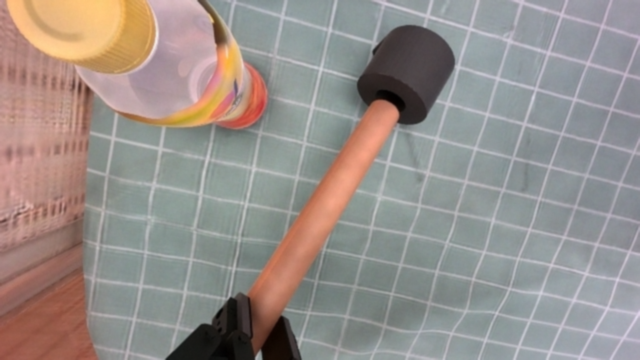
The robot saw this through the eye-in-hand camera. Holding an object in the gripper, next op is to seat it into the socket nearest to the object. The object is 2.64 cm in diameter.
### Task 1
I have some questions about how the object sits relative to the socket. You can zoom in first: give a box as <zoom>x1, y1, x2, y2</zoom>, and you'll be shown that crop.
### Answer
<zoom>290, 50, 460, 220</zoom>
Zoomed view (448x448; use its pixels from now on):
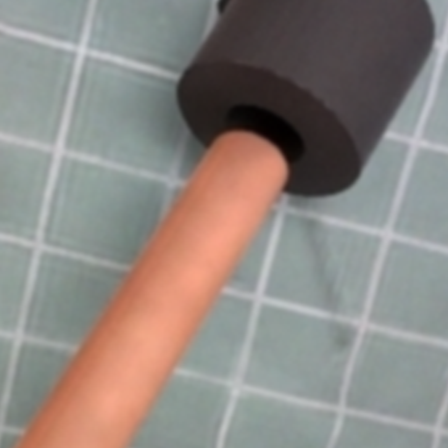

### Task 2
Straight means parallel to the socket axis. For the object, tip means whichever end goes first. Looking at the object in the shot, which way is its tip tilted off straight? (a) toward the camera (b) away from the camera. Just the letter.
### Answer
b
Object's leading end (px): (253, 156)
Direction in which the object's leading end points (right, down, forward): [0.52, -0.80, 0.30]
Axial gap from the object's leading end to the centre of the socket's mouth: 8.3 mm
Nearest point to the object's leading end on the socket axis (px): (251, 155)
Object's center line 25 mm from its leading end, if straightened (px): (214, 219)
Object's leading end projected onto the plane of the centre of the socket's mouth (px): (265, 136)
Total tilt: 8 deg
